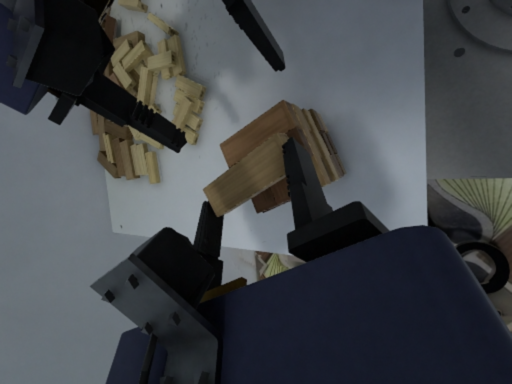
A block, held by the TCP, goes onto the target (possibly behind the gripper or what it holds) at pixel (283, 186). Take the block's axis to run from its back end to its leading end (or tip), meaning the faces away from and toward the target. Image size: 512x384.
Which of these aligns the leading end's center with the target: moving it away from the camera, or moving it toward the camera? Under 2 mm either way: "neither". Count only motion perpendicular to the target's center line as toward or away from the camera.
neither

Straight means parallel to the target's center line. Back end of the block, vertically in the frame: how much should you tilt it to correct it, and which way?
4°, up

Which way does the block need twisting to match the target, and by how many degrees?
Clockwise, 6°

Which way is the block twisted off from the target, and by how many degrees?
Counterclockwise, 6°

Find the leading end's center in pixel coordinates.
(254, 177)

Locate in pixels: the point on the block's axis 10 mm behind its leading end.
(246, 178)

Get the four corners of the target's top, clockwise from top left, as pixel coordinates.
(266, 179), (289, 167), (300, 195), (277, 205)

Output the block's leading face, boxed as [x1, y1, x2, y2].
[214, 132, 304, 213]

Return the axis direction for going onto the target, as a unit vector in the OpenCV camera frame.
[0.52, -0.11, 0.85]

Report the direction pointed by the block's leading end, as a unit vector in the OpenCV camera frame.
[0.50, -0.17, 0.85]

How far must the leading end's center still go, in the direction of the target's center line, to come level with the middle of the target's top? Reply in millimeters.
40 mm

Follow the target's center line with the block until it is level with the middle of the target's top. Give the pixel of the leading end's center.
(280, 174)
